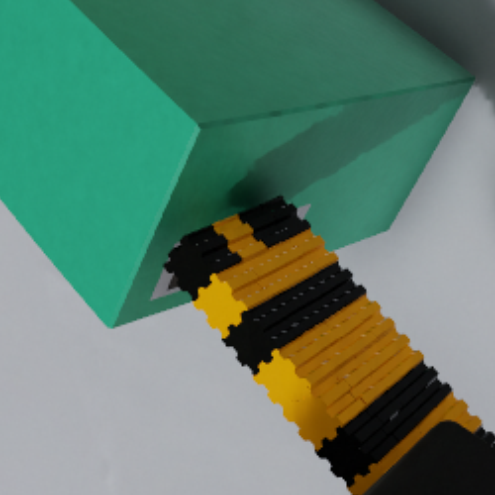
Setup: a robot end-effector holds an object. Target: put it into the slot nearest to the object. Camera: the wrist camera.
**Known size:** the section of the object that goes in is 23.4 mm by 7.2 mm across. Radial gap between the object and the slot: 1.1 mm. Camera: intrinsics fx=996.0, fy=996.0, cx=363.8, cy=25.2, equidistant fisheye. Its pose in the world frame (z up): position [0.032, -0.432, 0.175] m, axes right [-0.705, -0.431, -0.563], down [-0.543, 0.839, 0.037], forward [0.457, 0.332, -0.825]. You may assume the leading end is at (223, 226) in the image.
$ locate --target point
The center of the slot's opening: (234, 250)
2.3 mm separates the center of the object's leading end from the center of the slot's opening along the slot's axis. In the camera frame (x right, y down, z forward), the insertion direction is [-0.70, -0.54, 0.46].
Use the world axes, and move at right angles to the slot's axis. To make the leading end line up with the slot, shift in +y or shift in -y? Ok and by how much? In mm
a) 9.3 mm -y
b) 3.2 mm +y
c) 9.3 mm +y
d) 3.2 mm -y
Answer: c
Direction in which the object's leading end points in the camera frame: [-0.65, -0.71, 0.28]
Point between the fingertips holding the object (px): (460, 461)
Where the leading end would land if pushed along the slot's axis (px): (213, 216)
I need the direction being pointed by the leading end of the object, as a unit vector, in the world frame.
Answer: [0.97, -0.22, 0.10]
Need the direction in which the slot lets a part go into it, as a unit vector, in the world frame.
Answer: [1.00, 0.00, 0.00]
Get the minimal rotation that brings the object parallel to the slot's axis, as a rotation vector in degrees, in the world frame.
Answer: [0, 6, 13]
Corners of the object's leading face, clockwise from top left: (184, 233), (282, 193), (257, 221), (159, 262)
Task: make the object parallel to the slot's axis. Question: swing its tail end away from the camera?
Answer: No
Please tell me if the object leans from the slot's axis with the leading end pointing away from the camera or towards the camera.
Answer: Towards
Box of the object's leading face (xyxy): [159, 193, 282, 262]
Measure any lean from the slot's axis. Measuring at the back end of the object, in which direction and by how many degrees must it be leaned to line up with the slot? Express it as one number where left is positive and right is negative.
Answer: -6.5°
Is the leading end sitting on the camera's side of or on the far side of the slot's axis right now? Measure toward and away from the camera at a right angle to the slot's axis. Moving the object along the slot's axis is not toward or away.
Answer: Camera's side
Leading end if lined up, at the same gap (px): (244, 259)
